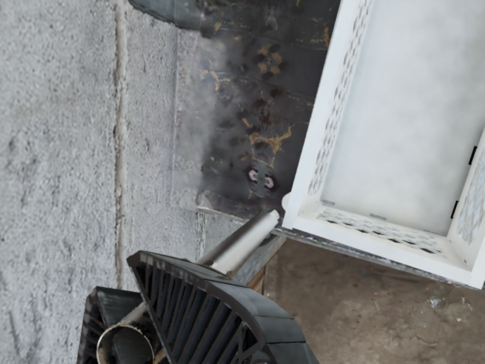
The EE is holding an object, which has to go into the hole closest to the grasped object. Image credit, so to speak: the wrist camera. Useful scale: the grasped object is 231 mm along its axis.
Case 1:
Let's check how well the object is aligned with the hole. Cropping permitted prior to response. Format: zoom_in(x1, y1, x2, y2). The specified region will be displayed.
zoom_in(220, 170, 320, 270)
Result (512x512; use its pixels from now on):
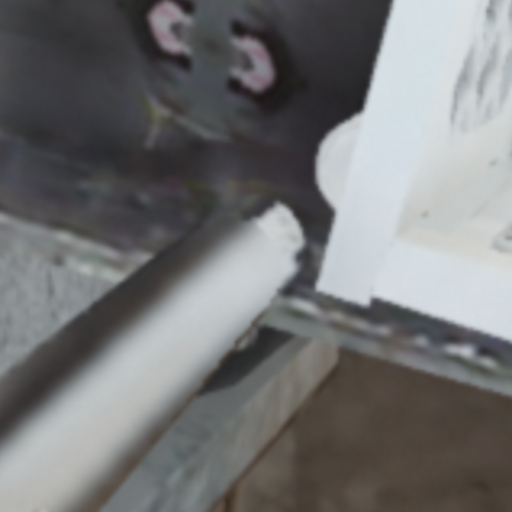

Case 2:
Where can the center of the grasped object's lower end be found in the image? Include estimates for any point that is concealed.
(252, 246)

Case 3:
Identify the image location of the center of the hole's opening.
(366, 170)

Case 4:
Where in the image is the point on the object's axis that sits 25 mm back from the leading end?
(225, 272)

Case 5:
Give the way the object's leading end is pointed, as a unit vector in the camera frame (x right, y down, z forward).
[0.21, -0.06, 0.98]

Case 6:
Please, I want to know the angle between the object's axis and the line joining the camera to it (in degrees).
12

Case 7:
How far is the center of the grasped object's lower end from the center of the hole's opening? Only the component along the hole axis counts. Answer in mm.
Hard to tell from nearly end-on: probably 85 to 129 mm. A side view would settle it.

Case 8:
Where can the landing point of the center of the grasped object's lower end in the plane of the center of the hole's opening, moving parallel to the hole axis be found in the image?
(379, 160)

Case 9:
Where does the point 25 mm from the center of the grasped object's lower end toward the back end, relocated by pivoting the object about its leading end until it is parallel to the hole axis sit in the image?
(209, 275)

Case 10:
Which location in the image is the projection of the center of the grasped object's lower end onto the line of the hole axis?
(235, 258)

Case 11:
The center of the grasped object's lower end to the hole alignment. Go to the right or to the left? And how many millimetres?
3 mm left

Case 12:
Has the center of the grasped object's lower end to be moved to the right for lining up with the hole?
No

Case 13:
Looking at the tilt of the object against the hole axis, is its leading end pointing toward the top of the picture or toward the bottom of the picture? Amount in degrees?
1° down

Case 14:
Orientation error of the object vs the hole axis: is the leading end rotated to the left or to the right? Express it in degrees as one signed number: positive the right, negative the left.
-5

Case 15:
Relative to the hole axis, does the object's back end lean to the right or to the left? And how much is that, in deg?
5° right

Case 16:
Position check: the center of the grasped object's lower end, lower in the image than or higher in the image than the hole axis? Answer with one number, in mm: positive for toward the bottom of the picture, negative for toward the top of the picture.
-2
